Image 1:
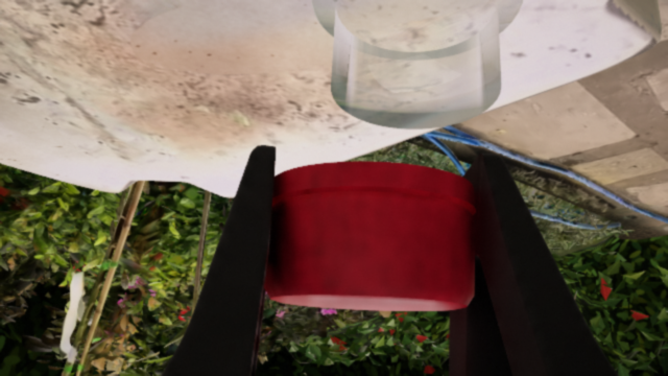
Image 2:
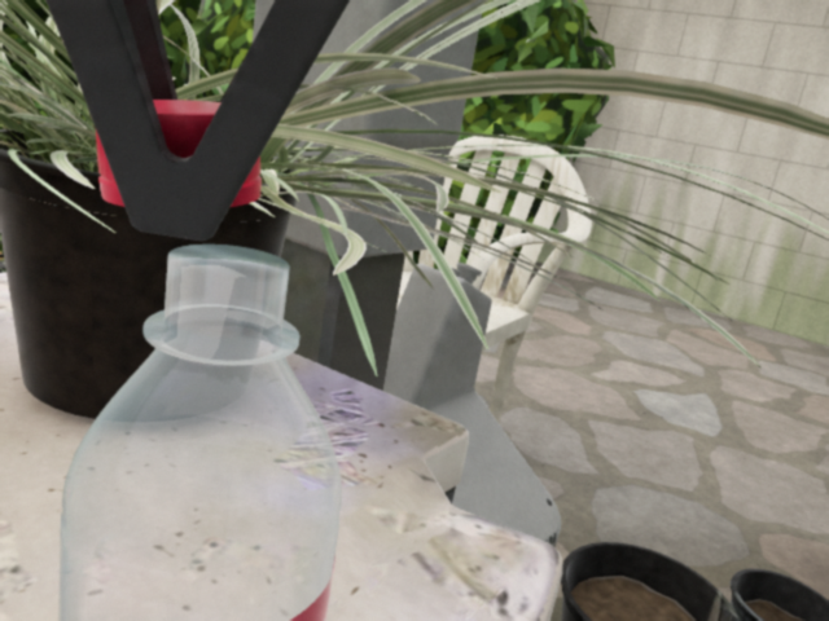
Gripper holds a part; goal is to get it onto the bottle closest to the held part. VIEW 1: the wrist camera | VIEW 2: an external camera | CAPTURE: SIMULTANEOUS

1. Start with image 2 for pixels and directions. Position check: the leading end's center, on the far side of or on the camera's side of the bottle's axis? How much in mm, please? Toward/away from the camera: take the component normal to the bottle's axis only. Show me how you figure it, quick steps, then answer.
Image 2: leading end at (183, 194), bottle at (230, 260)
Image 1: leading end at (371, 189), bottle at (414, 92)
Let g be the gap along the axis, d the offset away from image 2's camera, and s the offset to the right in image 2
s ≈ -10.5 mm
In image 2 it looks 12.8 mm out along the axis: 0.96 g + 0.27 d + 0.01 s = 12.8
In image 1 it looks -6.7 mm across the axis (right is positive): -0.99 d + 0.11 s = -6.7
Solving: g = 11.9 mm, d = 5.6 mm
Final answer: 5.6 mm to the far side

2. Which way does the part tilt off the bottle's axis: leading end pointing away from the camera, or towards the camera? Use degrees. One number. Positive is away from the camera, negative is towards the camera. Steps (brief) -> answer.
If it were straight, the part would be seen about 79° from end-on
It's seen about 79° from end-on
Its tail end leans 79 - 79 = 0°
Final answer: 0
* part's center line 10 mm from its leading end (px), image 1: (369, 252)
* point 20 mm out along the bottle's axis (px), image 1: (413, 220)
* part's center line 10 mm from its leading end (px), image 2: (180, 145)
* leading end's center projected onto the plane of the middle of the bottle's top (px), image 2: (179, 248)
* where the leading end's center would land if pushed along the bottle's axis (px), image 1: (373, 122)

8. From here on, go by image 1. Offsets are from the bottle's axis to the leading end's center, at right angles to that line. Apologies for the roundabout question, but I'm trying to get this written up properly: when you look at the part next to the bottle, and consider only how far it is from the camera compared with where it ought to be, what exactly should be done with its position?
Move it closer to the camera
